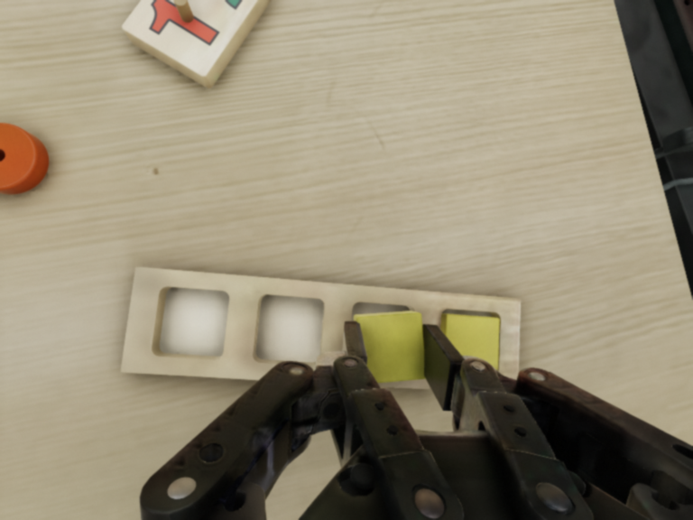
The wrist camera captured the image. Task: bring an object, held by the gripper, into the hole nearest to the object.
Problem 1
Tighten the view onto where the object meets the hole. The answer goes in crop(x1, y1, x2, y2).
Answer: crop(300, 270, 440, 410)
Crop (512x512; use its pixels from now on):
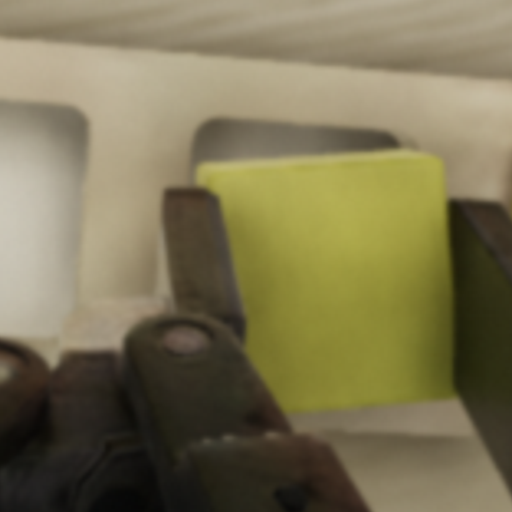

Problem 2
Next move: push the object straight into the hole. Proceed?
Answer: No. Roll the object 8 deg clockwise, as seen from its tail end. Then push it straight in.

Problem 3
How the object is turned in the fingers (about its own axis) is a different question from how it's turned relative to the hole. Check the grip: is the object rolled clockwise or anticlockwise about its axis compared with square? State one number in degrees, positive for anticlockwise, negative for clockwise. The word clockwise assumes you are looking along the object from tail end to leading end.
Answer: 6
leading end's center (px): [310, 266]
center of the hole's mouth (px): [300, 244]
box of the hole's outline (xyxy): [174, 114, 421, 374]
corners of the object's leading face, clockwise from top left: [194, 163], [409, 148], [426, 369], [208, 388]
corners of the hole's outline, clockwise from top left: [193, 114], [421, 133], [407, 374], [174, 359]
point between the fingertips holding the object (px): [322, 258]
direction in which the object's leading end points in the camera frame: [-0.09, 0.09, 0.99]
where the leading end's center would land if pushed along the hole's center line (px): [289, 252]
